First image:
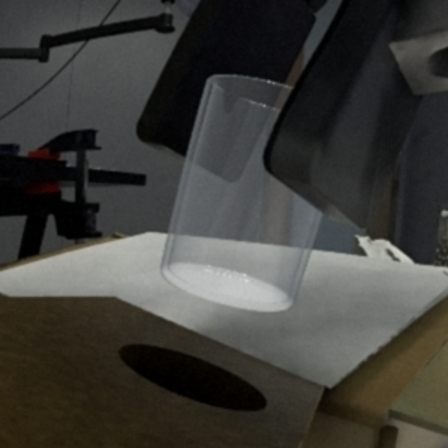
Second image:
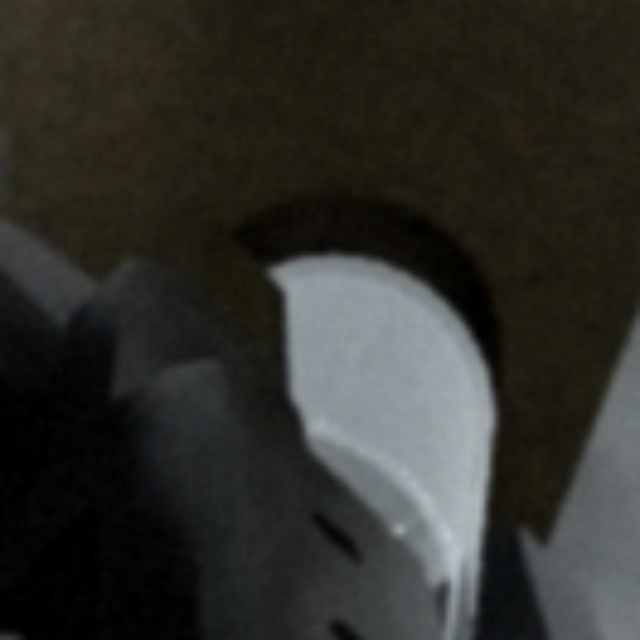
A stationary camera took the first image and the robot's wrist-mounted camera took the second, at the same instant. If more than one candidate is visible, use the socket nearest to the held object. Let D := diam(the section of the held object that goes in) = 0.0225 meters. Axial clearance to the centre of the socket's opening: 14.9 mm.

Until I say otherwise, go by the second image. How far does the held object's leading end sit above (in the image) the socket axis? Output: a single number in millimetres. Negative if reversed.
0.3
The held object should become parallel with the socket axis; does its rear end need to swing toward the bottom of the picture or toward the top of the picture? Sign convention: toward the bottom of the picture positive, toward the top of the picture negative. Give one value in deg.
-7
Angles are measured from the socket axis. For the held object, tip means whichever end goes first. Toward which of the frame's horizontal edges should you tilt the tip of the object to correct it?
Toward the bottom edge
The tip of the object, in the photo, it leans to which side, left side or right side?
right
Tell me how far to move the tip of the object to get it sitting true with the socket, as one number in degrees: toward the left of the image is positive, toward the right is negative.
7°
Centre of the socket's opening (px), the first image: (193, 375)
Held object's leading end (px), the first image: (226, 289)
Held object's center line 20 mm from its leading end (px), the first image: (260, 166)
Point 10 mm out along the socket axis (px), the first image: (215, 318)
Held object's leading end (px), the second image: (339, 403)
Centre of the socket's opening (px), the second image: (337, 359)
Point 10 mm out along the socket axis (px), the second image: (338, 391)
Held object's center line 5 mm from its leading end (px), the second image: (330, 430)
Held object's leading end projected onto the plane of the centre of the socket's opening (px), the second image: (338, 355)
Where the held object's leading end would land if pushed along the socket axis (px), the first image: (194, 374)
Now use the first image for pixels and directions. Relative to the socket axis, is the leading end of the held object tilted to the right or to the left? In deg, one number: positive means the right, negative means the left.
6
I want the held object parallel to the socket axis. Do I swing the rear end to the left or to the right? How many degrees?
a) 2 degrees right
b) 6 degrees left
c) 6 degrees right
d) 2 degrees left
c
